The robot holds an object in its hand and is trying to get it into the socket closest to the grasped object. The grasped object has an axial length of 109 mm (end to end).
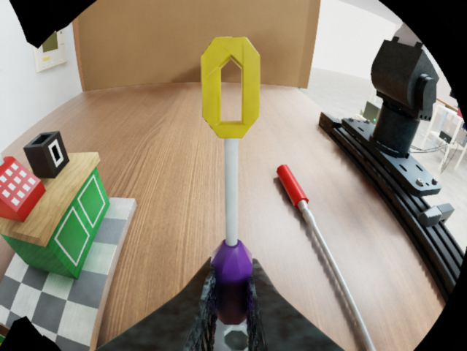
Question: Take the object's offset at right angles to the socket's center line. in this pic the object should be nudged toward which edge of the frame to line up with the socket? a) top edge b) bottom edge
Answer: b
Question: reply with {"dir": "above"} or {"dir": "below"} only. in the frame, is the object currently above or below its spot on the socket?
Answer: {"dir": "above"}
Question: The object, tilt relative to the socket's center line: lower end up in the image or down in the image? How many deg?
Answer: 15.4° down
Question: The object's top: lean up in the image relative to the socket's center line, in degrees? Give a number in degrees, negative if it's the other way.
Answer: +15.4
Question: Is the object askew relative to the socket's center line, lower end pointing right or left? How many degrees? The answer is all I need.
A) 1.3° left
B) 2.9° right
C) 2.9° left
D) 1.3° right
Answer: B
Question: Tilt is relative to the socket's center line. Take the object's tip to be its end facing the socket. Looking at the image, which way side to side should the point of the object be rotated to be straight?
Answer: Left
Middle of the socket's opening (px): (237, 337)
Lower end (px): (232, 313)
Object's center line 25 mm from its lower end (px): (231, 281)
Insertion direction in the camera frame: [-0.05, 0.80, 0.60]
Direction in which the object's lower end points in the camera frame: [0.00, 0.93, 0.36]
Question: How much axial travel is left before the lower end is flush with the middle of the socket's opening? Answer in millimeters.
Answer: Can't tell exactly from nearly end-on: about 29 to 44 mm. A look from the side would settle it.
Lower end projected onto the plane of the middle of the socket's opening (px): (229, 327)
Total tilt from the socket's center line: 15.6°
